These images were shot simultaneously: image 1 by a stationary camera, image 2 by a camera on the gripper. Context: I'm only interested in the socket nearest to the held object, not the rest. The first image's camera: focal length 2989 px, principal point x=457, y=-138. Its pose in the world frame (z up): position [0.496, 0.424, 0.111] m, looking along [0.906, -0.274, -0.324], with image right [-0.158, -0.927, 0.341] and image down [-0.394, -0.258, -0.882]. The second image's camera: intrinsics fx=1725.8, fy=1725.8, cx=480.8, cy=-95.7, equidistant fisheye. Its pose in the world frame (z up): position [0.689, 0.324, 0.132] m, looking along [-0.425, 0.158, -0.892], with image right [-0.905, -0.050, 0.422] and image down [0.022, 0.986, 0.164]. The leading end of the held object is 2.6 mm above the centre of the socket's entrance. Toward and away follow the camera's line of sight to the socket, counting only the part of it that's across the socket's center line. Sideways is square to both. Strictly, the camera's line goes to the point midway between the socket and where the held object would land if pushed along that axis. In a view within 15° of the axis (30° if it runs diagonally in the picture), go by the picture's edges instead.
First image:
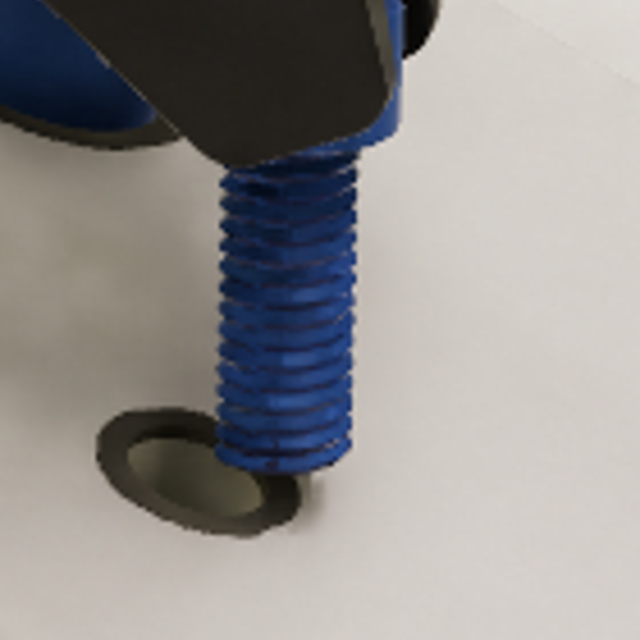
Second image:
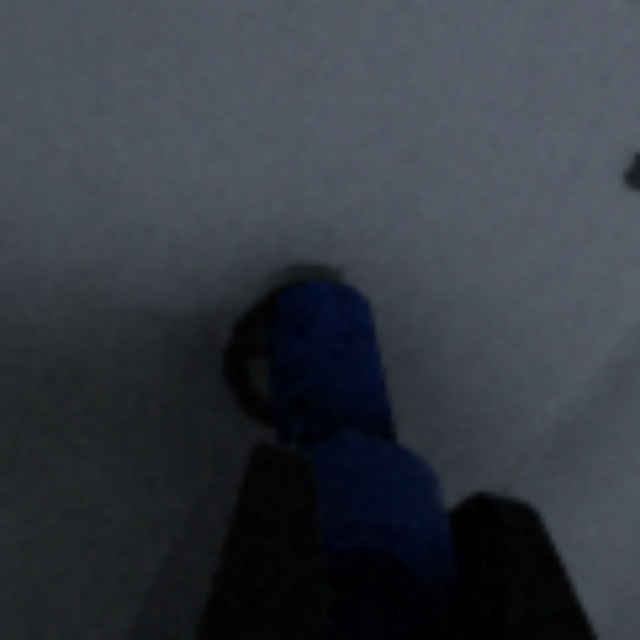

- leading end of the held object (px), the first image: x=283, y=452
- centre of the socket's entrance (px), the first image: x=197, y=470
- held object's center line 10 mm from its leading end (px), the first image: x=286, y=292
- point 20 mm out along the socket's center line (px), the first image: x=306, y=187
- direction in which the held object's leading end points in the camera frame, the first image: [-0.03, 0.99, 0.16]
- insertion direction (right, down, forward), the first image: [-0.34, 0.88, 0.32]
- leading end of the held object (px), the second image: x=317, y=317
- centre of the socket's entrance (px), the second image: x=301, y=358
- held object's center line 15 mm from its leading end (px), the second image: x=337, y=451
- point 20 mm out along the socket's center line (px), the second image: x=400, y=472
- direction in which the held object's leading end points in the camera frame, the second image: [-0.17, -0.42, 0.89]
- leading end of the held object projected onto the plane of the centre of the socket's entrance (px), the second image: x=306, y=305
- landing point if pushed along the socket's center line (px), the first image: x=269, y=487

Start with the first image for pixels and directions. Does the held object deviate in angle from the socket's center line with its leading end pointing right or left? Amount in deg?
right, 19°

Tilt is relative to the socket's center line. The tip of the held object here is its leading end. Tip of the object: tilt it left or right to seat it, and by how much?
Left by 19°

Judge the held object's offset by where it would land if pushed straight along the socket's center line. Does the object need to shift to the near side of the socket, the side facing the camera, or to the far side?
near

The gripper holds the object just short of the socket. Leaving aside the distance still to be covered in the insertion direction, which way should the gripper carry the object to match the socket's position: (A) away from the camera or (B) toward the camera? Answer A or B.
B

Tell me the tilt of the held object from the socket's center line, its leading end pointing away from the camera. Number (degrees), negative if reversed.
-9

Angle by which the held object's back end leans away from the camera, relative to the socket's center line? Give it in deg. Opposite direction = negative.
9

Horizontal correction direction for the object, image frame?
left

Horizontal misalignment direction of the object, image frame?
right

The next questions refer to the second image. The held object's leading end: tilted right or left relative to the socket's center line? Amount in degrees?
right, 21°

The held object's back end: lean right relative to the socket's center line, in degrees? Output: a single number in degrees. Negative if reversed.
-21
